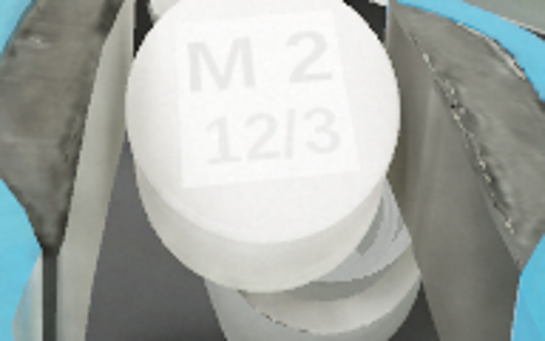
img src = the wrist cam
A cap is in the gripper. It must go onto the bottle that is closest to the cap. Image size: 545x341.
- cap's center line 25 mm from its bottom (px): [262, 98]
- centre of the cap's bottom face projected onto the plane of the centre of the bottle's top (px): [259, 161]
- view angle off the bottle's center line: 14 degrees
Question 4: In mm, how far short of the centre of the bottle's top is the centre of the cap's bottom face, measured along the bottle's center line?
Can't tell exactly when looking along the axis: probably 0 to 15 mm. A look from the side would help.
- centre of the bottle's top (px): [327, 168]
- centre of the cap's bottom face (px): [259, 155]
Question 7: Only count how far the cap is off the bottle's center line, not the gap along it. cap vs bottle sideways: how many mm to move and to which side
11.5 mm, right
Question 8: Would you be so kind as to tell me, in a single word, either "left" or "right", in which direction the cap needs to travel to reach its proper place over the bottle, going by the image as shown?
right
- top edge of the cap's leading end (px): [257, 40]
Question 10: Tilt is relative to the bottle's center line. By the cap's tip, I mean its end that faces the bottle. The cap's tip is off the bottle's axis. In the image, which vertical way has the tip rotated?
Down
